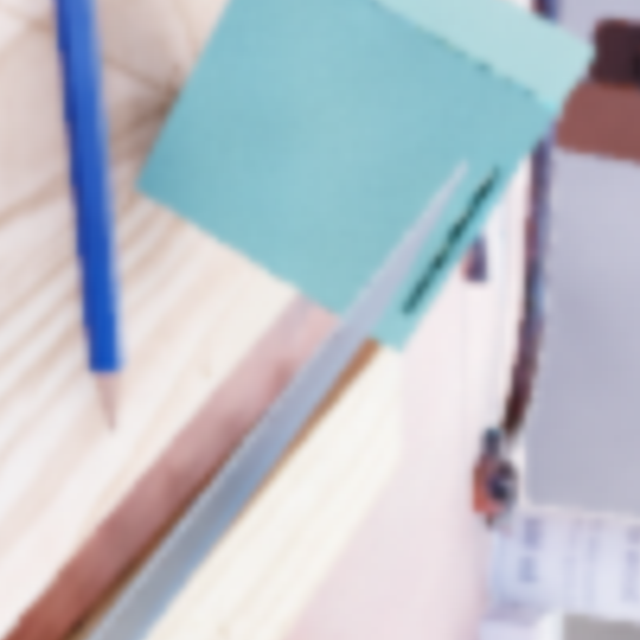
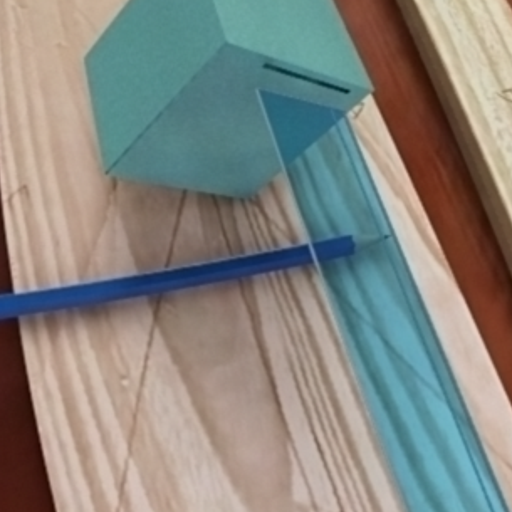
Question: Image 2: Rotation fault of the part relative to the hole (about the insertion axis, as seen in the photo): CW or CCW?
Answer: CCW
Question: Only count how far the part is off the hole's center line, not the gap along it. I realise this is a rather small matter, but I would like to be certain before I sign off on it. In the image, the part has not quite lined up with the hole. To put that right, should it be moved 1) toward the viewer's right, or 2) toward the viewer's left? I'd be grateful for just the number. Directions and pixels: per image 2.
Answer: 1
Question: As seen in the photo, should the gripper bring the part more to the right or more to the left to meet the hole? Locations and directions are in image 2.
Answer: It should bring it more to the right.
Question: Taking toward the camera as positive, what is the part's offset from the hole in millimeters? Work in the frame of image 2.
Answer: -2.3 mm
